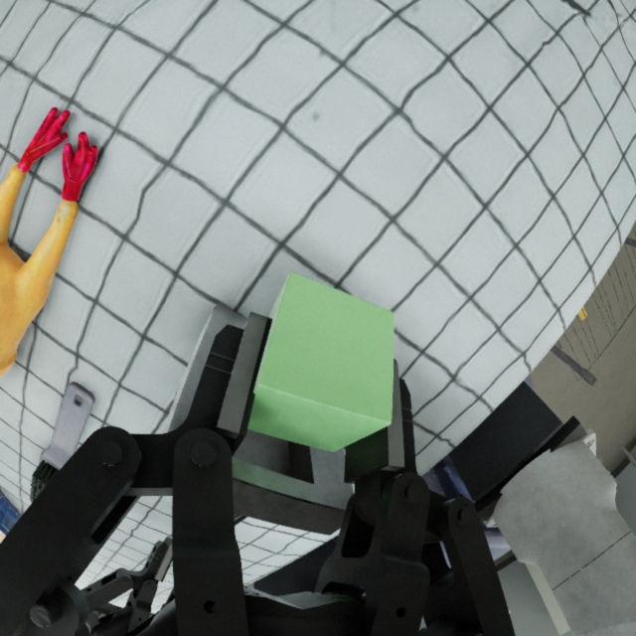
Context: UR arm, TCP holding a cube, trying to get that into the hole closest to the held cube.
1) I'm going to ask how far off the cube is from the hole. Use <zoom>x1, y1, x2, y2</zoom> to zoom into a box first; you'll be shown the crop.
<zoom>140, 260, 410, 530</zoom>
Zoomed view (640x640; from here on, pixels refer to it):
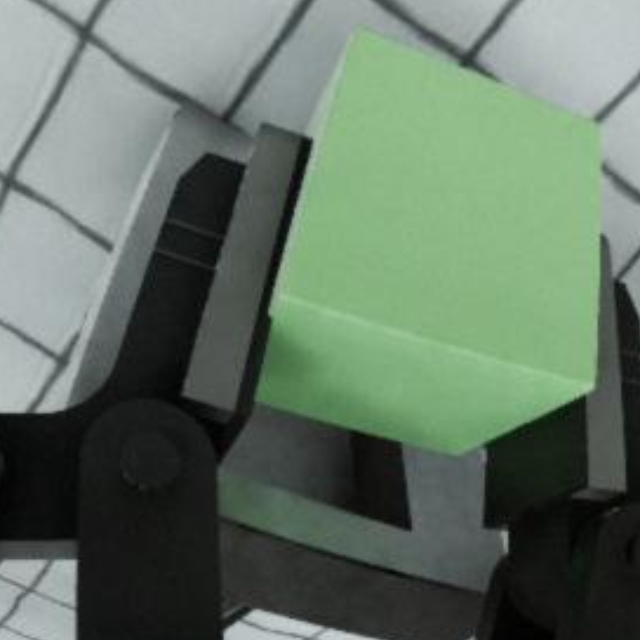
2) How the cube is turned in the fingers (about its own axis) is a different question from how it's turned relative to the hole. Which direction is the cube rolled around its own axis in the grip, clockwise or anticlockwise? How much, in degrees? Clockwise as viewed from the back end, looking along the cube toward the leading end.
Clockwise, 1.7°
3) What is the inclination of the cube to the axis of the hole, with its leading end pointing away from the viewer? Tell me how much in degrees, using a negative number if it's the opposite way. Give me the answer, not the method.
31.8
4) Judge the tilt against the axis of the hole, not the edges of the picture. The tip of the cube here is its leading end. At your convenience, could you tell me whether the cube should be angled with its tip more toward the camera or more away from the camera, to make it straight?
Toward
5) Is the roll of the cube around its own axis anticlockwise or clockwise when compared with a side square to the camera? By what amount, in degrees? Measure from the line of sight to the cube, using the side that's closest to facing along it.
Anticlockwise, 27.4°
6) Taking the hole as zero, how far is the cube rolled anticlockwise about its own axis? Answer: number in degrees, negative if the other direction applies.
-0.5
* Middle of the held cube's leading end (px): (367, 310)
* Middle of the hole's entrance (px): (300, 397)
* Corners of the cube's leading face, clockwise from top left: (286, 171), (485, 240), (457, 456), (222, 391)
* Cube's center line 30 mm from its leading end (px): (449, 218)
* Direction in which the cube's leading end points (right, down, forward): [-0.37, 0.54, 0.76]
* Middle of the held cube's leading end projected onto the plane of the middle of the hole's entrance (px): (299, 395)
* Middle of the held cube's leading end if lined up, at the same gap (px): (368, 311)
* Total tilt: 31.9°
